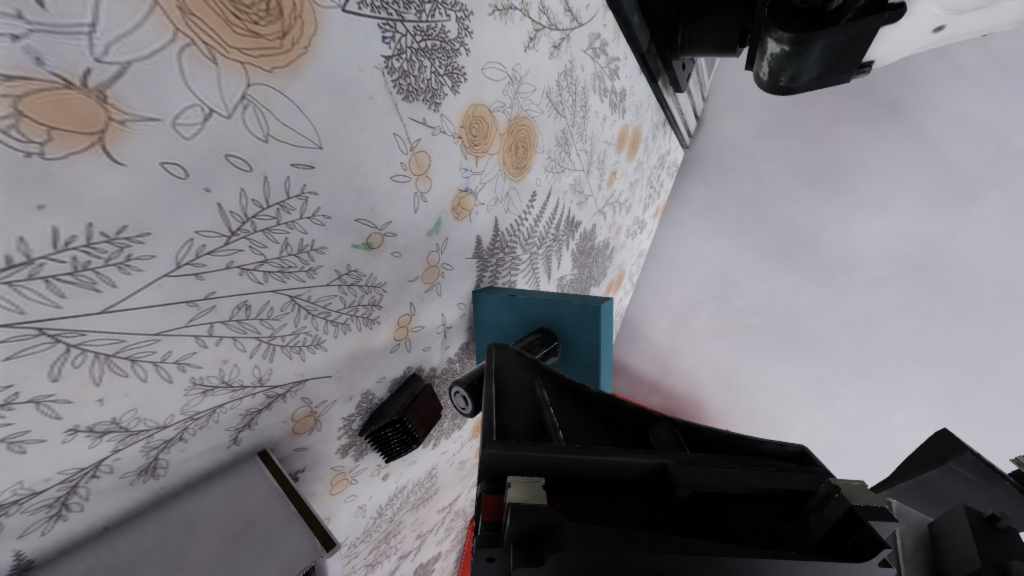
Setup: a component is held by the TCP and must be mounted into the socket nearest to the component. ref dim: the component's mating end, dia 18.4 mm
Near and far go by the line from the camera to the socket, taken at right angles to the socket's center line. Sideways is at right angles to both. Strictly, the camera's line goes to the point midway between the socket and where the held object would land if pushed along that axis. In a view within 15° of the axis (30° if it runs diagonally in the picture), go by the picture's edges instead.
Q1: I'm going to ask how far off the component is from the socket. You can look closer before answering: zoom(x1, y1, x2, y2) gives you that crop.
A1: zoom(470, 290, 630, 450)
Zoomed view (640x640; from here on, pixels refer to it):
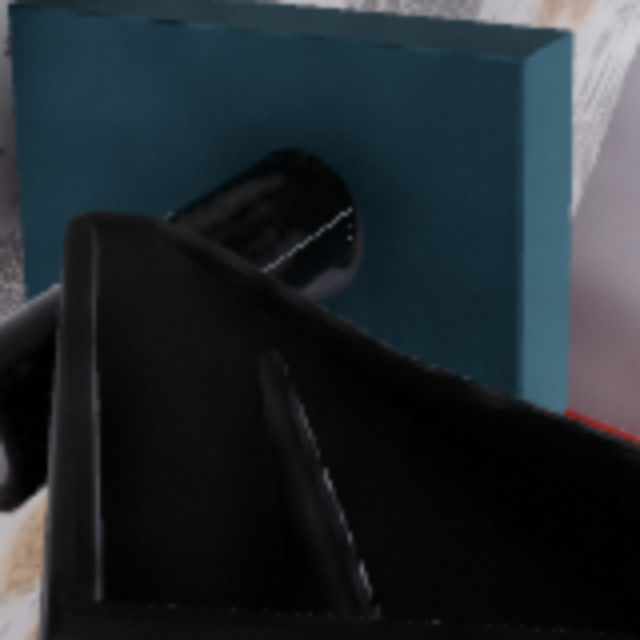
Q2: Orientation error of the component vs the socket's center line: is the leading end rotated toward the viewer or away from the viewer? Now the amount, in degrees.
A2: 9° toward
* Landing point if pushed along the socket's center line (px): (320, 197)
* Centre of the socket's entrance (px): (295, 225)
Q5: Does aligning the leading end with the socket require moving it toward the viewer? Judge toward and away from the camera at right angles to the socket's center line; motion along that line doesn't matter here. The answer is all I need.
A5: No
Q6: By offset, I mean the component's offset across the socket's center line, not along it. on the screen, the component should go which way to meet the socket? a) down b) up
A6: a
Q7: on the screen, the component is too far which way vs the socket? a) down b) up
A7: b
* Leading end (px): (307, 204)
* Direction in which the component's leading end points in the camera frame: [0.64, -0.28, 0.71]
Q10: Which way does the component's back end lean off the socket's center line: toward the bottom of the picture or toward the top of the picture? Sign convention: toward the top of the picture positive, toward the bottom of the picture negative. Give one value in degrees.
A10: -2
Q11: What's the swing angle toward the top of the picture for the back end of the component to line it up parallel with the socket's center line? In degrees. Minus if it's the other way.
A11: 2
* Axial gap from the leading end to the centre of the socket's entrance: 3.9 mm
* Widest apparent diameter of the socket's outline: 140 px
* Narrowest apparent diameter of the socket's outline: 110 px
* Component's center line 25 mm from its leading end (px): (199, 279)
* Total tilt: 9°
